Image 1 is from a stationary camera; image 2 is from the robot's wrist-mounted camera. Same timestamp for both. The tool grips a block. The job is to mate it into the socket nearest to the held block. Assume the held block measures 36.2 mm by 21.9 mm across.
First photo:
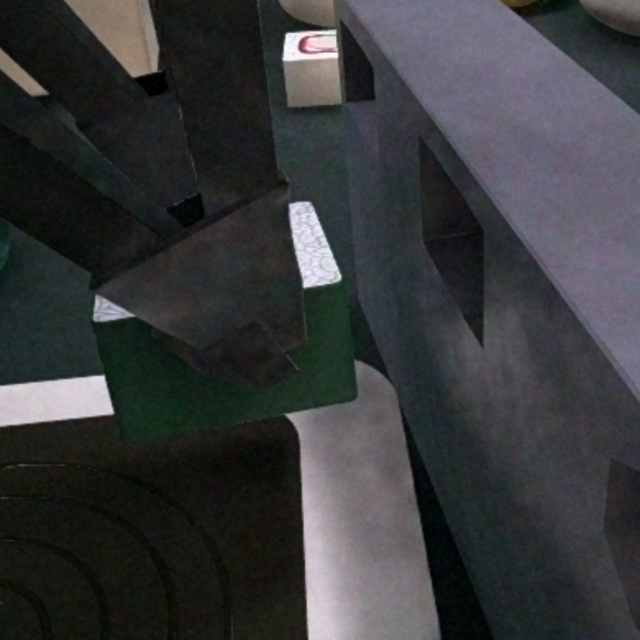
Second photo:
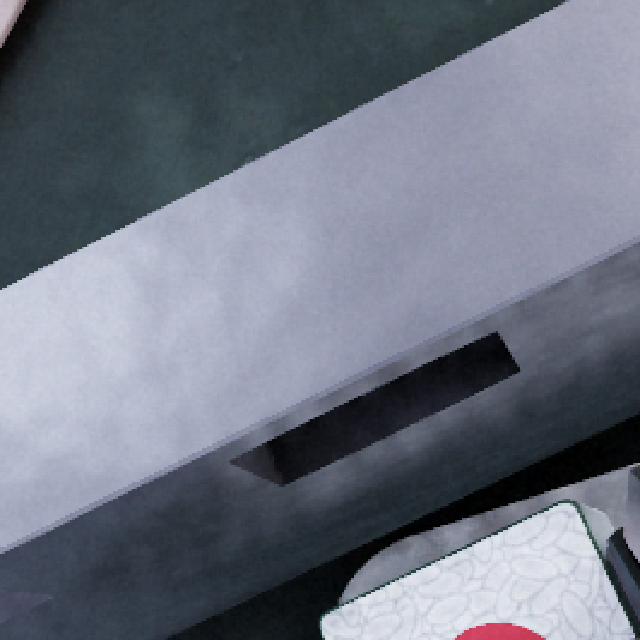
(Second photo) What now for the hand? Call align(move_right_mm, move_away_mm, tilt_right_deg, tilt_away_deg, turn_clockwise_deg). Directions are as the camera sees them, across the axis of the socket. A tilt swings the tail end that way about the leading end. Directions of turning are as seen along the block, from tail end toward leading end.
align(-2.2, -6.4, 1, -1, 6)
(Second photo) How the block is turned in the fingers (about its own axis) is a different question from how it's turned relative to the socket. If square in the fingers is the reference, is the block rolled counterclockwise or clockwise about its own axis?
Counterclockwise
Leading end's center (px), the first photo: (334, 293)
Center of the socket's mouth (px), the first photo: (449, 236)
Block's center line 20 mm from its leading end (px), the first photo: (215, 313)
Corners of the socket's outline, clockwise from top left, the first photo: (418, 131), (483, 226), (483, 353), (422, 243)
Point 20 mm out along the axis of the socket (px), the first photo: (333, 255)
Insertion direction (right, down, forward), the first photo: [0.97, -0.17, 0.19]
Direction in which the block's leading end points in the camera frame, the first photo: [0.97, -0.17, 0.17]
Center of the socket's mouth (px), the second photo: (381, 414)
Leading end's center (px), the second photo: (463, 559)
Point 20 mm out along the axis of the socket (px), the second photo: (443, 555)
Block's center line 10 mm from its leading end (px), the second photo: (494, 632)
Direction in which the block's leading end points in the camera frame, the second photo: [-0.37, -0.86, 0.36]
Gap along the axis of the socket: 20.5 mm
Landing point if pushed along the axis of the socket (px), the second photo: (402, 419)
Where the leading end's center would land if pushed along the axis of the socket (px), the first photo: (451, 273)
